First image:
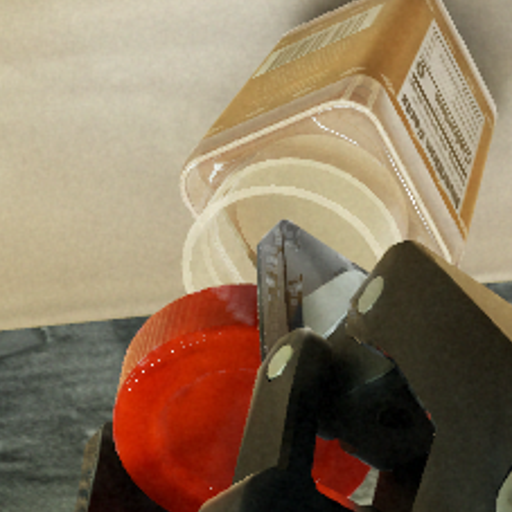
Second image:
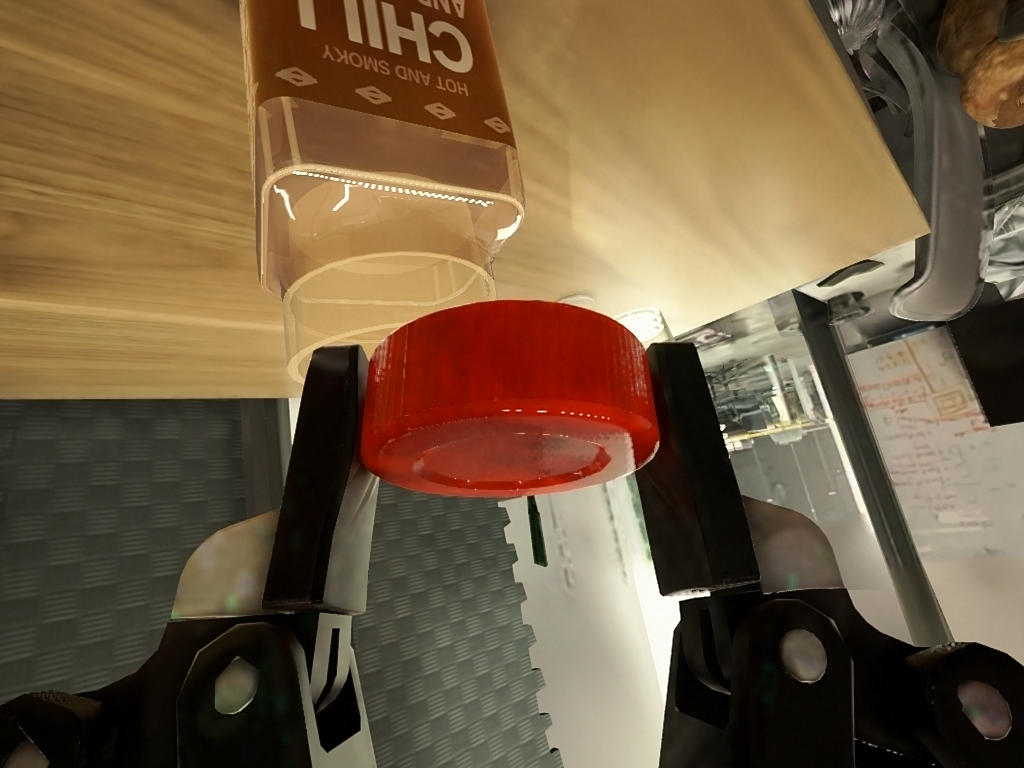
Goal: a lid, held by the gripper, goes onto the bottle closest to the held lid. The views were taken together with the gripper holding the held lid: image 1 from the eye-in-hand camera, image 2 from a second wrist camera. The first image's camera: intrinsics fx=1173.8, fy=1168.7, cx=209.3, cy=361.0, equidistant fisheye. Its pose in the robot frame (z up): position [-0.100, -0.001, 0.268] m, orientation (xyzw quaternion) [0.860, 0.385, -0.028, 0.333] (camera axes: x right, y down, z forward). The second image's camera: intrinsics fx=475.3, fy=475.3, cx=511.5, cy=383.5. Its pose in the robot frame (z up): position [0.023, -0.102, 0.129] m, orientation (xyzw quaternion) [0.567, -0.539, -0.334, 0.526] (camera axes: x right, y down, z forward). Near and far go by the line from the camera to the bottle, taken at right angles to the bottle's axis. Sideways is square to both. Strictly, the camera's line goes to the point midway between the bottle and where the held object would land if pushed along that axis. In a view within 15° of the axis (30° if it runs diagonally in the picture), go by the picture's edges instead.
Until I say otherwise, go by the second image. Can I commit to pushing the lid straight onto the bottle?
No. Tilt the lid's back end 9° right and 12° away from the camera, pivoting on its leading end. Shift the lid 16.8 mm left and 7.0 mm away from the camera. Then slide it straight on.
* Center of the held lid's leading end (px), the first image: [248, 388]
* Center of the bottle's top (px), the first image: [286, 283]
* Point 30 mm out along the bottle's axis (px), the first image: [235, 383]
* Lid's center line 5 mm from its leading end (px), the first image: [248, 406]
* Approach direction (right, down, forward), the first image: [0.30, -0.55, 0.78]
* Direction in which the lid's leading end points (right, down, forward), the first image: [0.06, -0.57, 0.82]
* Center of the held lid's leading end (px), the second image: [508, 378]
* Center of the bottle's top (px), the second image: [403, 363]
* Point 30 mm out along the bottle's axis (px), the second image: [429, 539]
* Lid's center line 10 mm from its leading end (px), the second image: [511, 437]
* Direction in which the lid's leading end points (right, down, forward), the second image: [-0.05, -0.90, 0.43]
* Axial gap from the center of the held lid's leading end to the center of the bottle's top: 7.6 mm
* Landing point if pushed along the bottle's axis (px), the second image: [499, 334]
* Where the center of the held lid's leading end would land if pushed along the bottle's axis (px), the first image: [260, 364]

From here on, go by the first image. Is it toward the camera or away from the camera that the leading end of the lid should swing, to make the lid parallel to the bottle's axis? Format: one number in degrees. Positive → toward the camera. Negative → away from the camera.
6

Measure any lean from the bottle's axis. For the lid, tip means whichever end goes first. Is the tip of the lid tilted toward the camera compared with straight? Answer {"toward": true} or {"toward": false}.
{"toward": false}
